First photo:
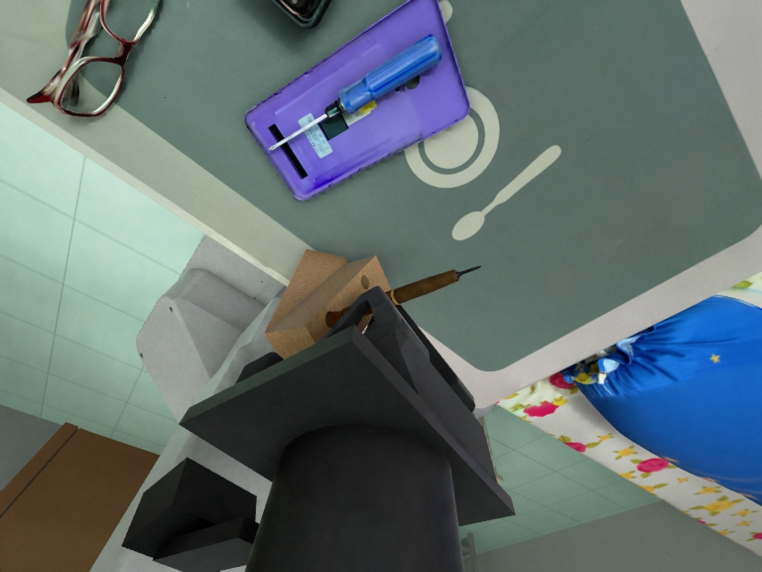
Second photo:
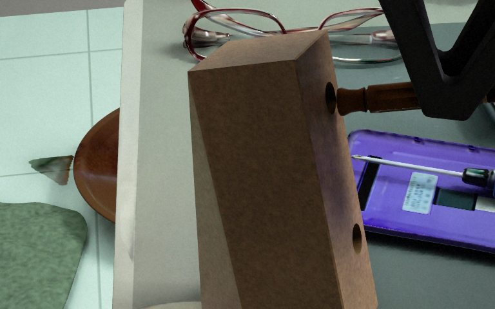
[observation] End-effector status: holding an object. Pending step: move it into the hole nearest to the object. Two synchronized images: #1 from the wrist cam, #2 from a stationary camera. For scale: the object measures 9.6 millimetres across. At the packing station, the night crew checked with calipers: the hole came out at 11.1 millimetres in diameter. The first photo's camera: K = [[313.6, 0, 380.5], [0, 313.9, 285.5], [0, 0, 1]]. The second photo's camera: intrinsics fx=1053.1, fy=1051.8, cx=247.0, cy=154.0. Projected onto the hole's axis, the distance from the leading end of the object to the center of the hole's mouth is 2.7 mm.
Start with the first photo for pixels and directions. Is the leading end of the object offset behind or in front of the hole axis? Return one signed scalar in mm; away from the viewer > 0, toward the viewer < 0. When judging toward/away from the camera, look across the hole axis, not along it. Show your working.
The first photo: leading end at (335, 318), hole at (330, 319)
The second photo: leading end at (338, 102), hole at (330, 98)
Let g be the gap along the axis, d the offset away from the first photo's camera, and s the offset downward in the first photo
s ≈ -0.2 mm
In the first photo it looks 3.1 mm out along the axis: 0.75 g + 0.66 d = 3.1
In the second photo it looks 1.6 mm across the axis (down is positive): 0.98 d - 0.18 s = 1.6
Solving: g = 2.7 mm, d = 1.6 mm
So: 1.6

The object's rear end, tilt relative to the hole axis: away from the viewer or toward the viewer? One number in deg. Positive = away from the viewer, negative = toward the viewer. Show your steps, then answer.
If it were straight, the object would be seen about 50° from end-on
It's seen about 49° from end-on
Its rear end leans 50 - 49 = 1° toward the viewer, so its leading end points away from the viewer
So: -1

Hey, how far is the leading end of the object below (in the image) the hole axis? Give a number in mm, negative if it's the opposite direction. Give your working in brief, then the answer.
Leading end at (335, 318), hole at (330, 319)
Gap along the axis ≈ 2.7 mm
Pushed straight in, it lands at (332, 319)
Its miss has a component of 0.2 px toward the top of the picture
Scale that way ≈ 1.54 px/mm
Offset = 0.2 / 1.54 = 0.1 mm
So: -0.1

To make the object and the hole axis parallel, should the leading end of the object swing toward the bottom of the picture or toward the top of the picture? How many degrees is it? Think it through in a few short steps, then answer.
Leading end at (335, 318)
50 mm back along its center line: (399, 295)
If it were straight, that would be at (402, 306)
The difference has a component of 11.1 px toward the top of the picture
At about 1.77 px/mm, that's 11.1 / 1.77 = 6.3 mm
Its rear end leans asin(6.3 / 50) = 7° that way, so its leading end points toward the bottom of the picture
So: 7 degrees up
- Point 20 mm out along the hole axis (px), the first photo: (355, 315)
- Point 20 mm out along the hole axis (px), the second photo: (388, 92)
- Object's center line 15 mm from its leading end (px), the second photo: (383, 98)
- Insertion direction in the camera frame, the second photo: [-0.92, 0.07, 0.39]
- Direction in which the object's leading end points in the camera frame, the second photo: [-0.96, 0.07, 0.27]
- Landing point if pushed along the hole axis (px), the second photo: (331, 102)

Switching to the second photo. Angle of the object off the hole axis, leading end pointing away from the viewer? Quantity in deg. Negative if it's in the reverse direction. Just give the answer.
-7
